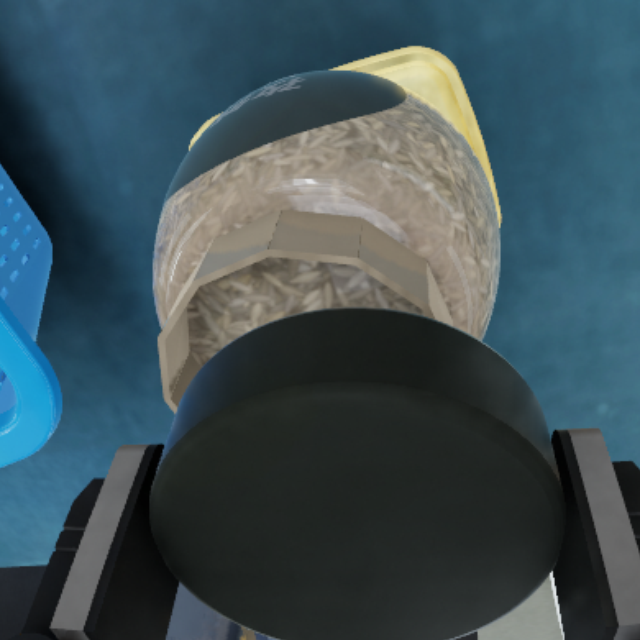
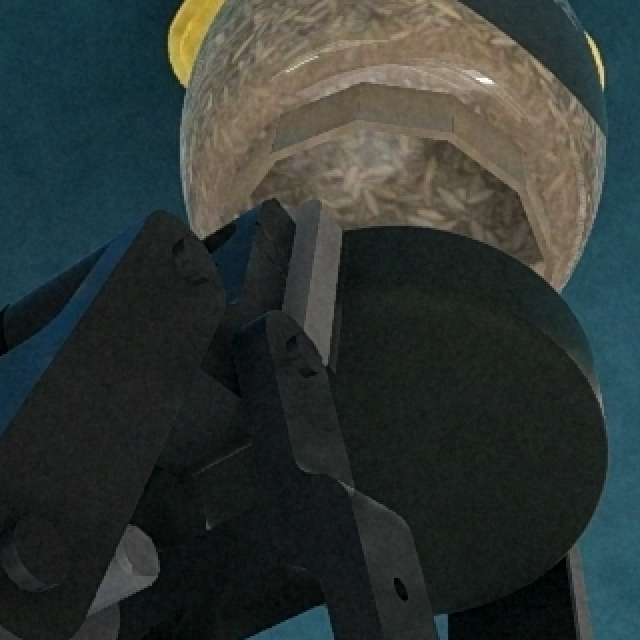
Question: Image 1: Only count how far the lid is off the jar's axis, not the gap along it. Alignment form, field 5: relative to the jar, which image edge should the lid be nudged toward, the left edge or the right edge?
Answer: Left edge

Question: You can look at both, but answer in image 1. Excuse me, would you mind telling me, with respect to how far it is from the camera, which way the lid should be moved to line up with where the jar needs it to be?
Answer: Nearer the camera
